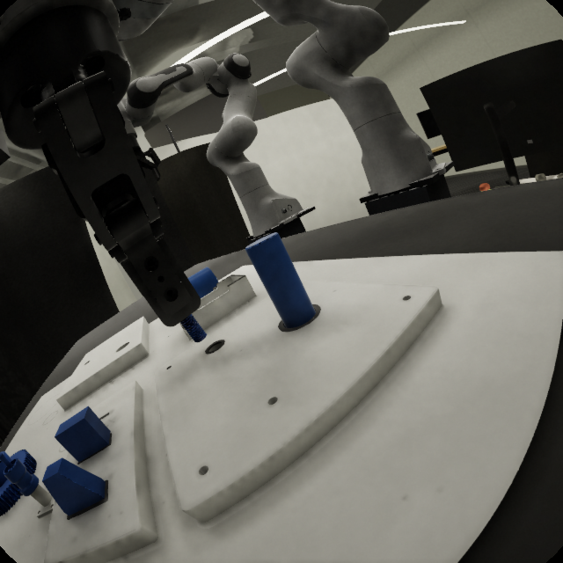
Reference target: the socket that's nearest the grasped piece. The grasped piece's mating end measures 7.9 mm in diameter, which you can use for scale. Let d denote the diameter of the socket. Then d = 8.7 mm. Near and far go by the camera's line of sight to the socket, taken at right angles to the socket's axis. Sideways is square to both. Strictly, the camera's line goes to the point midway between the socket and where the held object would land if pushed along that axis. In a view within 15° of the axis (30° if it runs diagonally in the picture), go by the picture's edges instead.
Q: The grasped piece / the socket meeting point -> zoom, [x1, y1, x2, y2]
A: [170, 280, 270, 380]
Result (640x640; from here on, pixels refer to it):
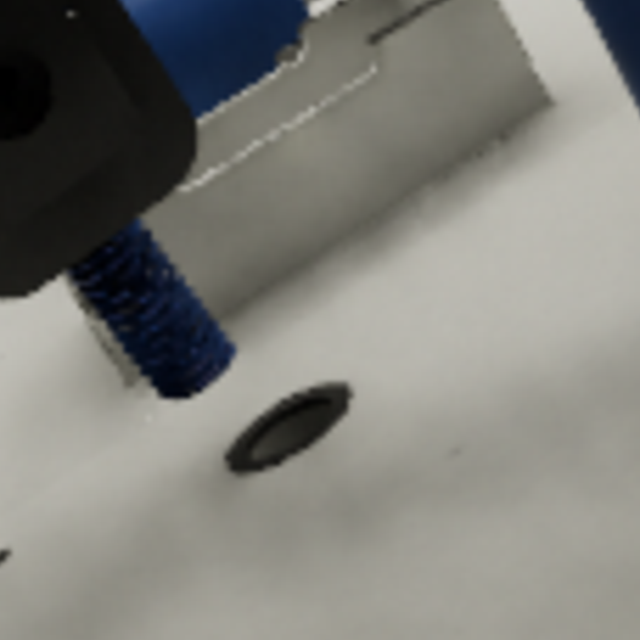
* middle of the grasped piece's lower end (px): (198,373)
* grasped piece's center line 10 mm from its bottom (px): (130,284)
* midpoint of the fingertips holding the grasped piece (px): (26,130)
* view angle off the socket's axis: 70°
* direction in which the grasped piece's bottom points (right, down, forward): [0.45, 0.81, 0.37]
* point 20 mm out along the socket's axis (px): (164,229)
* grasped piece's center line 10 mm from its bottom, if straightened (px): (137,276)
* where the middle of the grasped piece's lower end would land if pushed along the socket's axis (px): (240,437)

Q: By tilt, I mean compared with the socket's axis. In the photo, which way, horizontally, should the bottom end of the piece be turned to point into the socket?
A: Left

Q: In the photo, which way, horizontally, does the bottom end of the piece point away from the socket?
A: Right

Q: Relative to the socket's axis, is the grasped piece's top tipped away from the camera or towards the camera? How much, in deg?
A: towards, 5°

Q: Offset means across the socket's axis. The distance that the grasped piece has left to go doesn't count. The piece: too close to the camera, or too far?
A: Too far

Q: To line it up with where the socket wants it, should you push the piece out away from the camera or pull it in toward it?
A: Pull in
